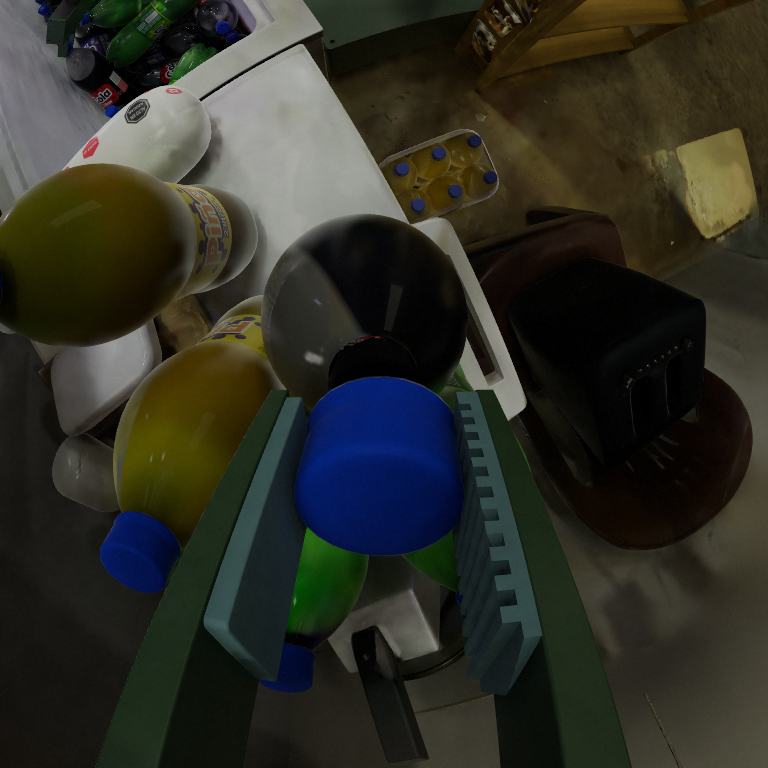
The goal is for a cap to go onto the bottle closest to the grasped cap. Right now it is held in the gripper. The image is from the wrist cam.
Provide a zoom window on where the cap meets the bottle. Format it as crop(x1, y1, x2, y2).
crop(260, 340, 500, 580)
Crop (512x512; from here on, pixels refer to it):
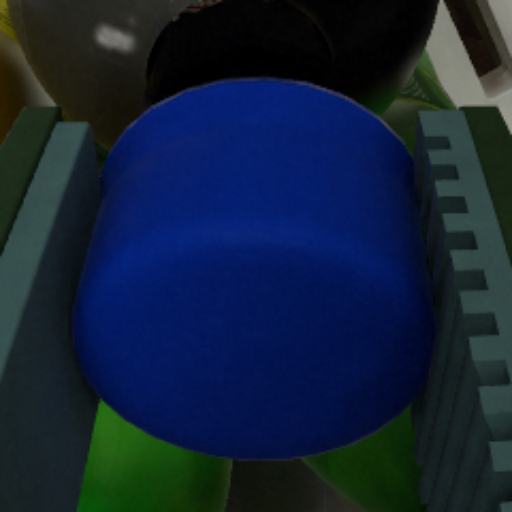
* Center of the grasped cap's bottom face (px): (260, 219)
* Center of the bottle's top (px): (248, 133)
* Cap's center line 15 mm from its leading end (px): (254, 337)
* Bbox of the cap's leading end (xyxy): [97, 78, 426, 329]
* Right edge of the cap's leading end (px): (426, 207)
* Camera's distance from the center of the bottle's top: 9.5 cm
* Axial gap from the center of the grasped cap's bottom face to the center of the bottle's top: 19.1 mm
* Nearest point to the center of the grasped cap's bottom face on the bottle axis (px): (261, 220)
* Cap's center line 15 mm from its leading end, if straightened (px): (275, 317)
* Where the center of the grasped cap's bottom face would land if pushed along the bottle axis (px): (248, 133)

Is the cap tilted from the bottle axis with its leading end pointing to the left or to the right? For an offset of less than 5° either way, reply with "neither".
Right

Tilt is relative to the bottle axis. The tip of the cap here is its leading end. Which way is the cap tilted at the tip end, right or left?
Right

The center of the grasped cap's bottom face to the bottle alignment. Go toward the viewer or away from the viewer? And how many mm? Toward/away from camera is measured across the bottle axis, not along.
0.0 mm

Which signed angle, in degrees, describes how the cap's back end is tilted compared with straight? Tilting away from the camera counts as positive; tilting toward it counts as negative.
+7.5°
